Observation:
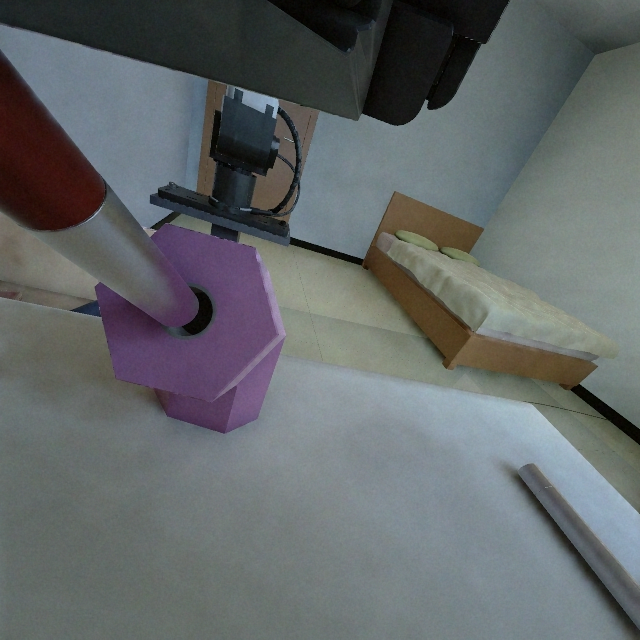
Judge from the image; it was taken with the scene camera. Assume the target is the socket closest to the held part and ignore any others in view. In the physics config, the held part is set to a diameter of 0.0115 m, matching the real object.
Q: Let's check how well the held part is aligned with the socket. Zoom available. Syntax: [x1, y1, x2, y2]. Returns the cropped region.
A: [70, 200, 270, 400]
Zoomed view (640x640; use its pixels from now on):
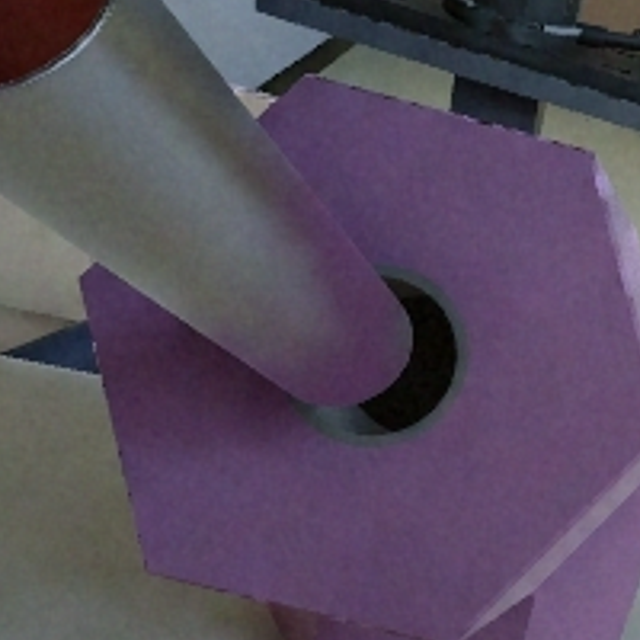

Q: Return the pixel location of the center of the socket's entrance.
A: (374, 355)

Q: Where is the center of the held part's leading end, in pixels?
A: (344, 345)

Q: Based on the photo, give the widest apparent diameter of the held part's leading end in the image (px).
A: 146 px

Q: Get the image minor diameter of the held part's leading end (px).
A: 121 px

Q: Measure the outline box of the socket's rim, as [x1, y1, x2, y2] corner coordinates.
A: [292, 276, 456, 435]

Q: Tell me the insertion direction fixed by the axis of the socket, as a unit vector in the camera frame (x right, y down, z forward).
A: [-0.06, 0.07, 1.00]

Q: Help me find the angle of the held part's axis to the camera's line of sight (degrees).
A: 29°

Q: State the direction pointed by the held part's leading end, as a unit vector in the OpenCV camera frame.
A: [-0.13, 0.31, 0.94]

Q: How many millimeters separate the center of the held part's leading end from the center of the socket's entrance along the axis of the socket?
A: 5.1 mm

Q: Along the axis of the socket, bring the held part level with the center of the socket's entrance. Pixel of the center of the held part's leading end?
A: (371, 351)

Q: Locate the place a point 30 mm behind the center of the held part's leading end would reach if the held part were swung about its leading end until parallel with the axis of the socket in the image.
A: (63, 279)

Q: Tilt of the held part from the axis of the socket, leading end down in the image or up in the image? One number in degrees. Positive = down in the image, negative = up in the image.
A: 15

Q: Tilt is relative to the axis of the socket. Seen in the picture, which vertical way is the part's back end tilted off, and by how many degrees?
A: Up, 15°

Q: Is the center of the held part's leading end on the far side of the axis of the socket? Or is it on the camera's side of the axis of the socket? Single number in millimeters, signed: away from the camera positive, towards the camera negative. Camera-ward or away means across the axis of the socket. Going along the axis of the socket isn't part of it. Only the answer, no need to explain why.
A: 0.4
